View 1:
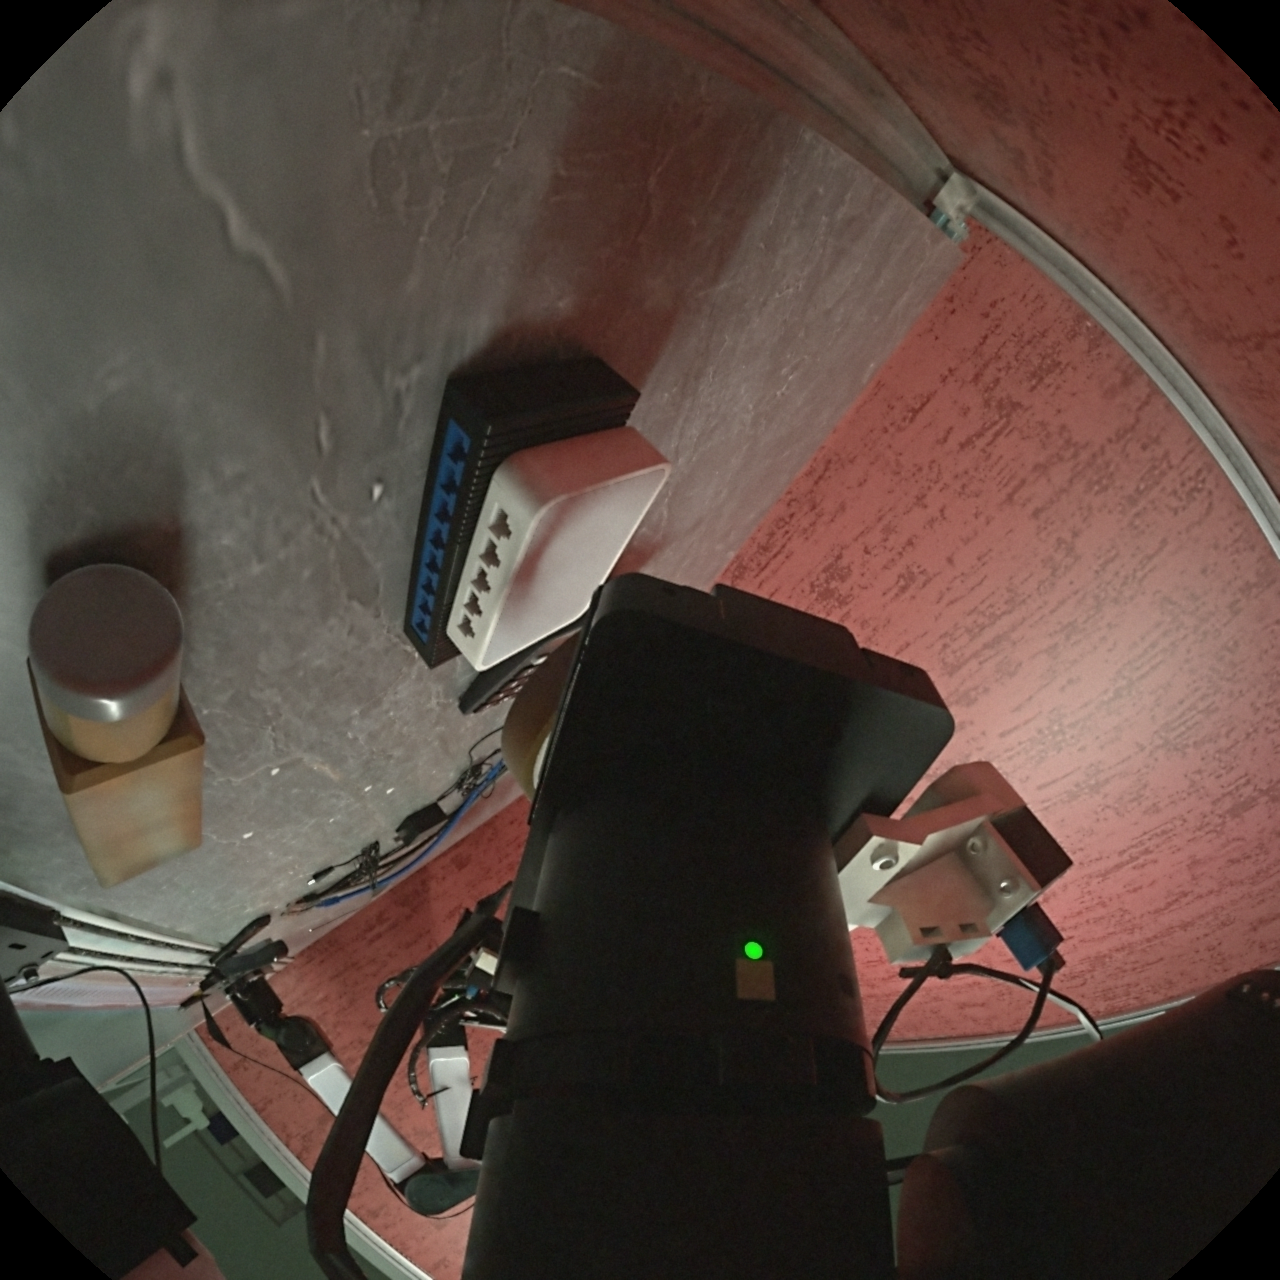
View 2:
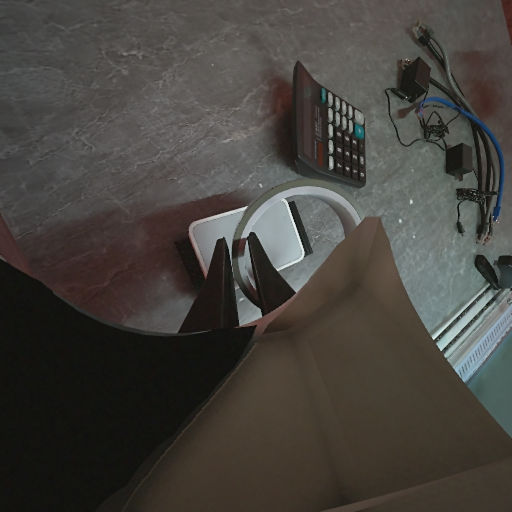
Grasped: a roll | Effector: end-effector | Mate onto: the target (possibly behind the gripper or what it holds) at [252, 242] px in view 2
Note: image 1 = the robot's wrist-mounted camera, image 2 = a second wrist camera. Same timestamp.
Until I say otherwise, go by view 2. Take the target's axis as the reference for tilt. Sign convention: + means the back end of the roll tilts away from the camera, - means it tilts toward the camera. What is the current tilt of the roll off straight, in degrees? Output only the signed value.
-16
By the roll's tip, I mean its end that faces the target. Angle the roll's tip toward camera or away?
toward
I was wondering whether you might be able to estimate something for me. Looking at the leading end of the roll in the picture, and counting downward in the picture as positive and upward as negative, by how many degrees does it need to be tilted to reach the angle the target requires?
+15°
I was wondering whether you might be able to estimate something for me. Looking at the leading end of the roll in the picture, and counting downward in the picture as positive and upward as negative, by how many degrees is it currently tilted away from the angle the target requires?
-15°
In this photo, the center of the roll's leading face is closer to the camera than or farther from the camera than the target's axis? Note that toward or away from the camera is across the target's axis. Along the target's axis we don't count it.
farther
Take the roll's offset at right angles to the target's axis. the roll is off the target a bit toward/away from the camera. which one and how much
away, 13.6 mm
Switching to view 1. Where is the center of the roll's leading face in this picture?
(610, 698)
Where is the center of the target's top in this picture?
(568, 573)
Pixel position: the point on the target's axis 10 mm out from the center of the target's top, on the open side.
(584, 591)
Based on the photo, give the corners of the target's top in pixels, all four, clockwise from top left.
(541, 500), (681, 458), (585, 616), (471, 678)
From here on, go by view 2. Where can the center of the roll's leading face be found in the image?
(295, 249)
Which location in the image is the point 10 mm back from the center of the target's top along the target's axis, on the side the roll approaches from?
(256, 241)
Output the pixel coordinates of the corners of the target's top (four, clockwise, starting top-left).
(184, 223), (285, 194), (307, 258), (214, 299)
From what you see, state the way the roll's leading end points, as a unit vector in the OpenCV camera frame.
[-0.12, -0.28, 0.95]
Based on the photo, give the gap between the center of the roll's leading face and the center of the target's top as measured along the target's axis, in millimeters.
47.7
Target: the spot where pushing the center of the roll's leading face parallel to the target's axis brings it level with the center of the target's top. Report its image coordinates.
(268, 253)
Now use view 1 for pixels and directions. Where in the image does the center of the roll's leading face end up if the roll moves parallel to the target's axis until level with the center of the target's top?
(531, 605)
